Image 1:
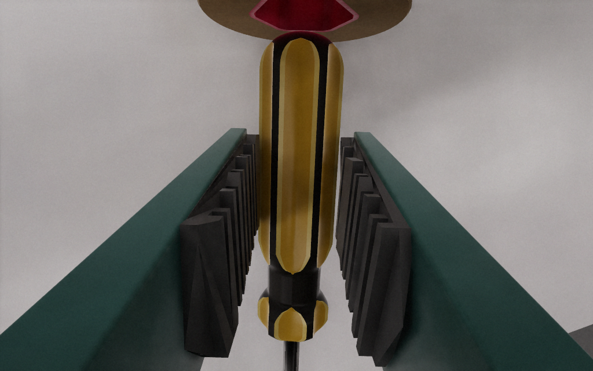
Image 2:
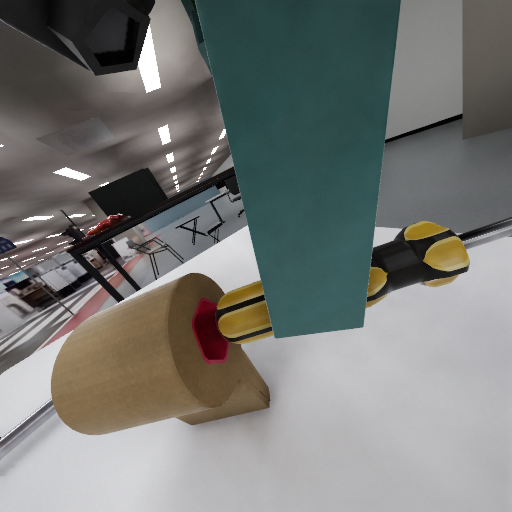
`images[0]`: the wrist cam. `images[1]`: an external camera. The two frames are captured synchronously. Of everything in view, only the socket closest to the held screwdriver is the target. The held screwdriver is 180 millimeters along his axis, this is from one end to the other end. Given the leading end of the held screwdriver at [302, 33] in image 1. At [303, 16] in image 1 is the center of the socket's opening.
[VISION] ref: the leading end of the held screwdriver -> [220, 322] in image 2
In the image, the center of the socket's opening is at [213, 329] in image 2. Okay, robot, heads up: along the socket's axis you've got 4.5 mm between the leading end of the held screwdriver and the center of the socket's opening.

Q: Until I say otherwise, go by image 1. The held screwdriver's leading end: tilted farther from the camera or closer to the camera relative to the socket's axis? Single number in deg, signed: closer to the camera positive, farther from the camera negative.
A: 1.1
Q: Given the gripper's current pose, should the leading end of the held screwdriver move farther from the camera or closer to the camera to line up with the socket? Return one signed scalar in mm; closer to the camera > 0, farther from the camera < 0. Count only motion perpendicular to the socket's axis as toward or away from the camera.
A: -2.1
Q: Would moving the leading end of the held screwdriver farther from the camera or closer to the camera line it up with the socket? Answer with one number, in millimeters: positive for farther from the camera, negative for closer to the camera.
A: 2.1
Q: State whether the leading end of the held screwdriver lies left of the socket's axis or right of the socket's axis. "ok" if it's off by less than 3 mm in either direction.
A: ok
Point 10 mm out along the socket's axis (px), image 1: [301, 59]
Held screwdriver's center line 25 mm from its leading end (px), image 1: [299, 138]
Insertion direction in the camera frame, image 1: [0.04, -0.98, -0.20]
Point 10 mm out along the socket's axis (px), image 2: [235, 321]
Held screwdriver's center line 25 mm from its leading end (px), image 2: [279, 302]
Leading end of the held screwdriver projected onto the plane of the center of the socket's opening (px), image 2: [210, 325]
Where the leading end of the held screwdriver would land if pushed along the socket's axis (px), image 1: [303, 13]
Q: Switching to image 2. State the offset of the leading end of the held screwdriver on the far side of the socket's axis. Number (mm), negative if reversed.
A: -1.3
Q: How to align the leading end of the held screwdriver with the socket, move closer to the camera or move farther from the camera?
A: Farther
